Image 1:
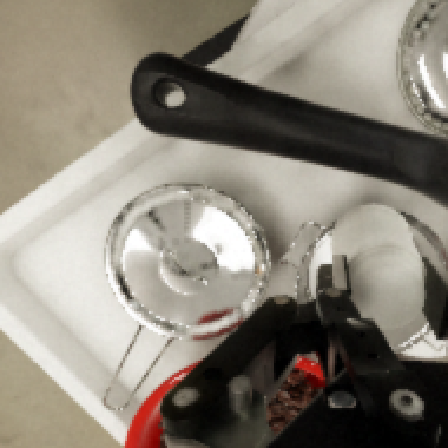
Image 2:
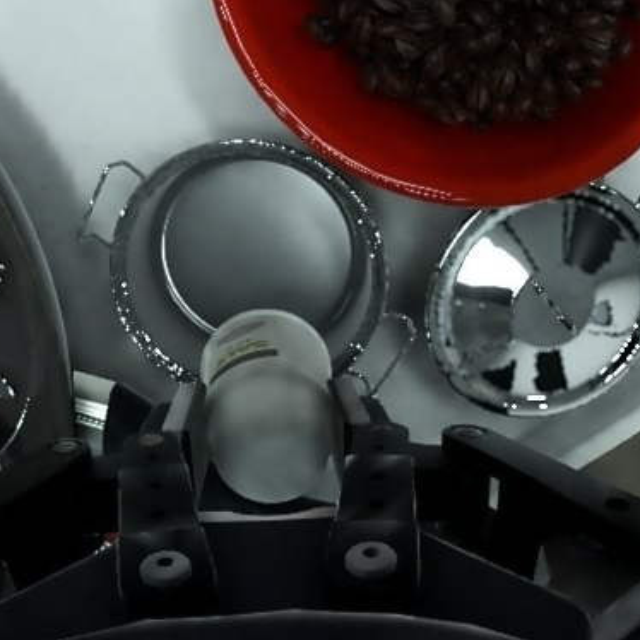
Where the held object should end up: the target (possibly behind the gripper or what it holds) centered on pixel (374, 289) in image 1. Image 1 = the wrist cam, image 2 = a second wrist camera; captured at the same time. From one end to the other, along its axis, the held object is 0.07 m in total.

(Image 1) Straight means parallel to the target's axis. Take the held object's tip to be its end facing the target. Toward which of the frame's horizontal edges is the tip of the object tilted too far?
Toward the top edge
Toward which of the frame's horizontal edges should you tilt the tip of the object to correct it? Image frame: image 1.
Toward the bottom edge
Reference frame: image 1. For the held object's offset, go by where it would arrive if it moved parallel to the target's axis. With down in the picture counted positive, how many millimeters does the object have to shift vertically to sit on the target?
31.1 mm
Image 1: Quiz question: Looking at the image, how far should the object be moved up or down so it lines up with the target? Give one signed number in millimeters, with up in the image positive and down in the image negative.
-31.1 mm
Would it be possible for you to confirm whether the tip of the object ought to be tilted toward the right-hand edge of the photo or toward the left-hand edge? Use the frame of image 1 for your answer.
It ought to be tilted toward the left-hand edge.
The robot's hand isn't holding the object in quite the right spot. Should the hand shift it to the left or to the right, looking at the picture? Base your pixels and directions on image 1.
It should shift it to the right.
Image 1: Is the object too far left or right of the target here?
left
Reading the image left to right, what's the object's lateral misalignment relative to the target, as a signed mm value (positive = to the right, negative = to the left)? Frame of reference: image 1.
-6.7 mm
